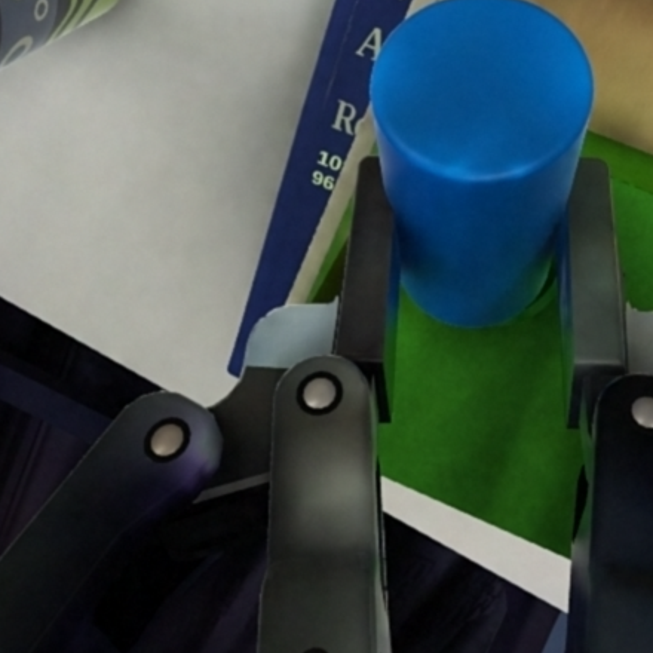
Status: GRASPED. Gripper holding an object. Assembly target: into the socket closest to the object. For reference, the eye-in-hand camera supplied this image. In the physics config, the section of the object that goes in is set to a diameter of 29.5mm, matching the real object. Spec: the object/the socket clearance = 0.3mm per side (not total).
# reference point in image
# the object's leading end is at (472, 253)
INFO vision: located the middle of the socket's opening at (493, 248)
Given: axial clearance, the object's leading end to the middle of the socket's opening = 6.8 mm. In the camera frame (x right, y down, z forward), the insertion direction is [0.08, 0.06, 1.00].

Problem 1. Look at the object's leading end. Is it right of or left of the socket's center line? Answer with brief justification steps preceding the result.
Leading end at (472, 253), socket at (493, 248)
Gap along the axis ≈ 6.8 mm
Pushed straight in, it lands at (472, 251)
Its miss has a component of 21.0 px left
Scale that way ≈ 5.13 px/mm
Offset = 21.0 / 5.13 = 4.1 mm
Answer: left
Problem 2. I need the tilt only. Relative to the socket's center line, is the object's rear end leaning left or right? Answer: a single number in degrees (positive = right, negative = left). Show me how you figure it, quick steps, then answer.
Leading end at (472, 253)
50 mm back along its center line: (478, 114)
If it were straight, that would be at (470, 278)
The difference has a component of 8.3 px right
At about 7.41 px/mm, that's 8.3 / 7.41 = 1.1 mm
Its rear end leans asin(1.1 / 50) = 1° that way, so its leading end points left
Answer: 1
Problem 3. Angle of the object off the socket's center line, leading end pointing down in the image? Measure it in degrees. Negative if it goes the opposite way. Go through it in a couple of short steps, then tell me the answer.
Leading end at (472, 253)
50 mm back along its center line: (478, 114)
If it were straight, that would be at (470, 278)
The difference has a component of 164.0 px up in the image
At about 7.4 px/mm, that's 164.0 / 7.4 = 22.2 mm
Its rear end leans asin(22.2 / 50) = 26° that way, so its leading end points down in the image
Answer: 26
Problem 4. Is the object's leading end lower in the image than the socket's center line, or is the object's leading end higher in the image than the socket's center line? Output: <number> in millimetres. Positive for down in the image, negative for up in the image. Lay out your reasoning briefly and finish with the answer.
Leading end at (472, 253), socket at (493, 248)
Gap along the axis ≈ 6.8 mm
Pushed straight in, it lands at (472, 251)
Its miss has a component of 2.4 px down in the image
Scale that way ≈ 5.14 px/mm
Offset = 2.4 / 5.14 = 0.5 mm
Answer: 0.5
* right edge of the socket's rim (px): (571, 249)
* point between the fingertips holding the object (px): (480, 194)
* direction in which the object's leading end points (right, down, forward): [0.05, 0.49, 0.87]
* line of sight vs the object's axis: 22°
